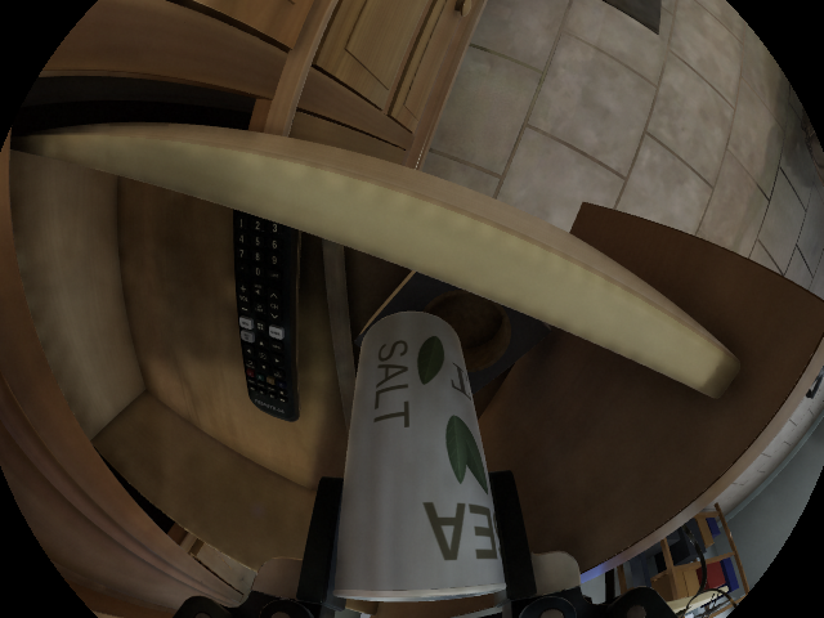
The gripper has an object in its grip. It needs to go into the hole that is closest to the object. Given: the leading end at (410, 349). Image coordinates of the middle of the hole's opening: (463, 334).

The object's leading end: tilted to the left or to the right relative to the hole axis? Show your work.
Leading end at (410, 349)
50 mm back along its center line: (415, 459)
If it were straight, that would be at (377, 442)
The difference has a component of 40.0 px to the right
At about 3.5 px/mm, that's 40.0 / 3.5 = 11.4 mm
Its tail end leans asin(11.4 / 50) = 13° that way, so its leading end points to the left
So: Left
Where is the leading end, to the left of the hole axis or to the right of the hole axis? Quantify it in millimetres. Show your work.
Leading end at (410, 349), hole at (463, 334)
Gap along the axis ≈ 23.8 mm
Pushed straight in, it lands at (420, 323)
Its miss has a component of 45.0 px to the left
Scale that way ≈ 2.1 px/mm
Offset = 45.0 / 2.1 = 21.4 mm
So: Left, 21.4 mm
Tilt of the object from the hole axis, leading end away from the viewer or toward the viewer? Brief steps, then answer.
If it were straight, the object would be seen about 34° from end-on
It's seen about 41° from end-on
Its tail end leans 41 - 34 = 7° away from the viewer, so its leading end points toward the viewer
So: Toward
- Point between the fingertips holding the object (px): (418, 489)
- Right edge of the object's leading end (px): (458, 352)
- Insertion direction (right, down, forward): [0.18, -0.41, 0.90]
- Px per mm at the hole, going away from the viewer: 1.9
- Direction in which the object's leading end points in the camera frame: [-0.03, -0.55, 0.83]
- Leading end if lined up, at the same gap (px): (461, 362)
